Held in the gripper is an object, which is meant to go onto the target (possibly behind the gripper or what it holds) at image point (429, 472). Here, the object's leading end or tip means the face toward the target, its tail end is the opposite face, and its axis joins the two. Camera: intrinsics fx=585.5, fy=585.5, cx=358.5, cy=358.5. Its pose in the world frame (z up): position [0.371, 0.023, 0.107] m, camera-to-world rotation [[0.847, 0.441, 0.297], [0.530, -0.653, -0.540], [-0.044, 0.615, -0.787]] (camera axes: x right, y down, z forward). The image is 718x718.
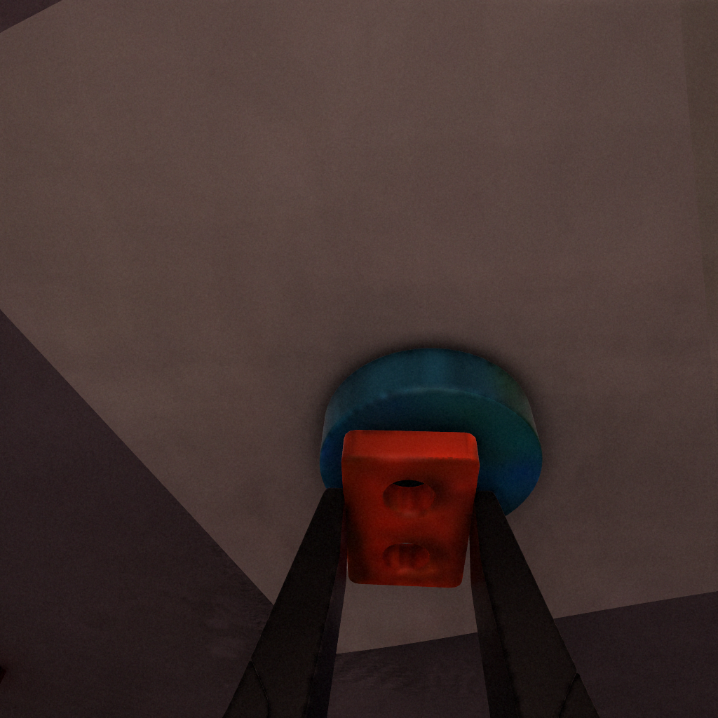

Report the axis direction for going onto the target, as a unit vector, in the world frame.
[0.00, 0.00, -1.00]
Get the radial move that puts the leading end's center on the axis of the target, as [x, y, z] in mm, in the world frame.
[6.1, 0.8, 0.0]
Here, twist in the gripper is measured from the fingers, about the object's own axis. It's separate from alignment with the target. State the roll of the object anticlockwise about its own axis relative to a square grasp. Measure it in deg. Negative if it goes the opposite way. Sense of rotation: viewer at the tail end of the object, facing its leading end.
-1
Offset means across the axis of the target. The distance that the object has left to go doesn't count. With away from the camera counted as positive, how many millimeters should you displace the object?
3.1 mm
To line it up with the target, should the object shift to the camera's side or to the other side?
the other side
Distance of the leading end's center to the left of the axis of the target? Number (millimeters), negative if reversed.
+5.3
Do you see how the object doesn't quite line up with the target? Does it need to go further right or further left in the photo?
It needs to go further right.
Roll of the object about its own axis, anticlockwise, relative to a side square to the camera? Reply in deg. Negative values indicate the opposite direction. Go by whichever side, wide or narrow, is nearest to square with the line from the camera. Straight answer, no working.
-2
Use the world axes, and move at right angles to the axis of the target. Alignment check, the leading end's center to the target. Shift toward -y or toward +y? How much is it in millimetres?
0.8 mm +y
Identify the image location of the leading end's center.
(407, 501)
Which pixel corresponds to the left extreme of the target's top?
(319, 475)
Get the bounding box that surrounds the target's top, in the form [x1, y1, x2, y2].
[318, 388, 544, 537]
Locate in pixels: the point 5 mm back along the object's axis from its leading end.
(407, 520)
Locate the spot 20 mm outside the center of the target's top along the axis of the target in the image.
(434, 546)
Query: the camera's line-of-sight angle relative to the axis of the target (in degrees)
49
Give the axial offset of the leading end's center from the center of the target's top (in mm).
10.8
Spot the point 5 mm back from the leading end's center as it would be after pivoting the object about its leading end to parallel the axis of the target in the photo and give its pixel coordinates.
(407, 520)
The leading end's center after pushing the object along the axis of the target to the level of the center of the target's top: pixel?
(406, 463)
